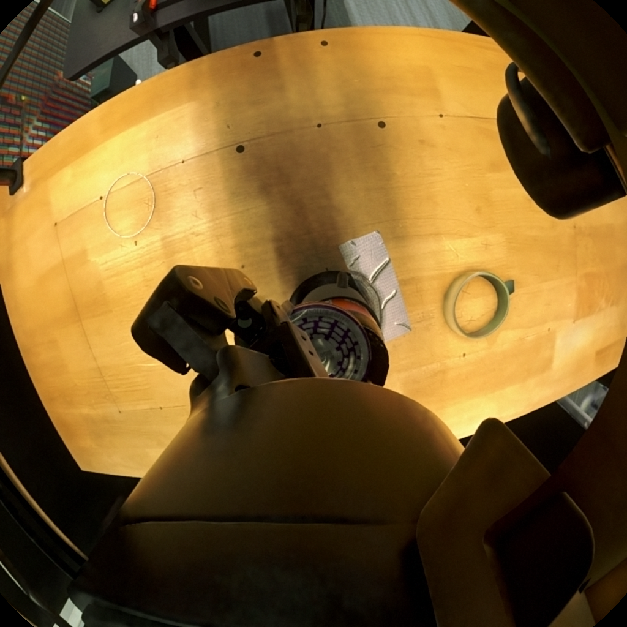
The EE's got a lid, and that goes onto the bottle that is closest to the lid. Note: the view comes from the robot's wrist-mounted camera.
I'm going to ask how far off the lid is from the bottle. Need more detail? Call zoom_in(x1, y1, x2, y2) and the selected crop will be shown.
zoom_in(240, 250, 470, 480)
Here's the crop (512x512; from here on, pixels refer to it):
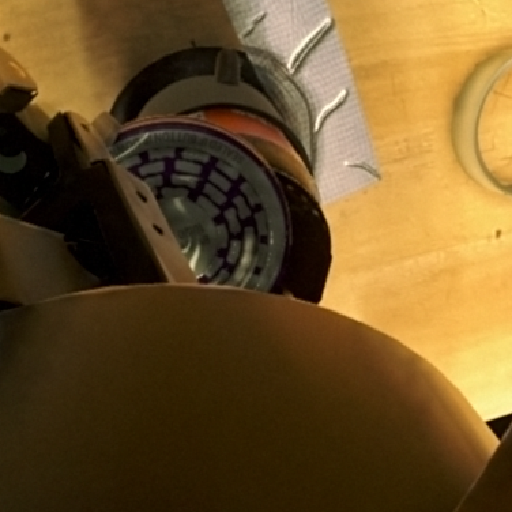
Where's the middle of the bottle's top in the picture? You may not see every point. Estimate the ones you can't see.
(238, 271)
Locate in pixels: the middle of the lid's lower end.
(170, 233)
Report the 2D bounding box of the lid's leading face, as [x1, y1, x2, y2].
[53, 115, 288, 340]
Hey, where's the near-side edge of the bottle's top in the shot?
(226, 181)
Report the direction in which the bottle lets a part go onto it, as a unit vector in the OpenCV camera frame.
[0.00, -0.27, 0.96]
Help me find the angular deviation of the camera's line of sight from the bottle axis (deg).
27.9
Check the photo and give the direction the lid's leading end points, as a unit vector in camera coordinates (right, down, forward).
[-0.02, -0.15, 0.99]
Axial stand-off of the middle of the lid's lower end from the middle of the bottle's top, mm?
13.8 mm
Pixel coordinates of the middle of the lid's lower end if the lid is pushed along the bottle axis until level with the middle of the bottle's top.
(170, 215)
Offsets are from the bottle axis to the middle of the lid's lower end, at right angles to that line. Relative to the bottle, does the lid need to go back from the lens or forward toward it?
Back from the lens, 22.4 mm.
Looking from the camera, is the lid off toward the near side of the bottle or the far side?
Near side
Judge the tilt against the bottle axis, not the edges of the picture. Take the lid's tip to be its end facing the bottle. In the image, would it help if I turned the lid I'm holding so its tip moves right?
Yes
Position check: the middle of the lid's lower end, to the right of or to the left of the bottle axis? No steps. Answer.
left
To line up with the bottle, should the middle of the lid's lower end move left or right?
right
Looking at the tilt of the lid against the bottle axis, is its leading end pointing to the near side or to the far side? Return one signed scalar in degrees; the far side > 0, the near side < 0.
+6.5
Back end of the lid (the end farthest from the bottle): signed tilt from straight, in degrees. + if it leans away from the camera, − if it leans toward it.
-6.5°
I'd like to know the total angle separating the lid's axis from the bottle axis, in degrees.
6.7
